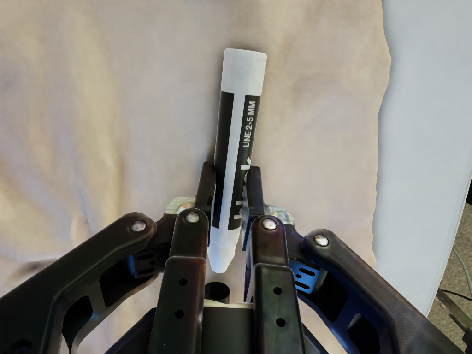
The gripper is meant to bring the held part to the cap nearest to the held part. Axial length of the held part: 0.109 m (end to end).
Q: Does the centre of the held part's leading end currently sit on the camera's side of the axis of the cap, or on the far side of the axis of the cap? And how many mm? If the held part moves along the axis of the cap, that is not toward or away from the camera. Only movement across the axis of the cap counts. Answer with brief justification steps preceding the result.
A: Leading end at (218, 268), cap at (216, 290)
Gap along the axis ≈ 15.9 mm
Pushed straight in, it lands at (216, 292)
Its miss has a component of 1.9 px towards the camera
Scale that way ≈ 1.23 px/mm
Offset = 1.9 / 1.23 = 1.5 mm
=> Camera's side, 1.5 mm
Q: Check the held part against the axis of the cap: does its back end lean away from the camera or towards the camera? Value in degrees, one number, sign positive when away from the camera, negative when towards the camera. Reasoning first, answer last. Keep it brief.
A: Leading end at (218, 268)
50 mm back along its center line: (229, 182)
If it were straight, that would be at (228, 182)
The difference has a component of 0.4 px towards the camera
At about 0.7 px/mm, that's 0.4 / 0.7 = 0.6 mm
Its back end leans asin(0.6 / 50) = 1° that way, so its leading end points away from the camera
=> -1
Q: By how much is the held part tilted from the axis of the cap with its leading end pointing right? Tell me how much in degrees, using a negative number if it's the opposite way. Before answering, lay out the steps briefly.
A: Leading end at (218, 268)
50 mm back along its center line: (229, 182)
If it were straight, that would be at (228, 182)
The difference has a component of 0.8 px right
At about 2.06 px/mm, that's 0.8 / 2.06 = 0.4 mm
Its back end leans asin(0.4 / 50) = 0° that way
=> 0
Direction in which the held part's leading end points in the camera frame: [-0.12, 0.94, 0.33]
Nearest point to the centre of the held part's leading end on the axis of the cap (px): (219, 266)
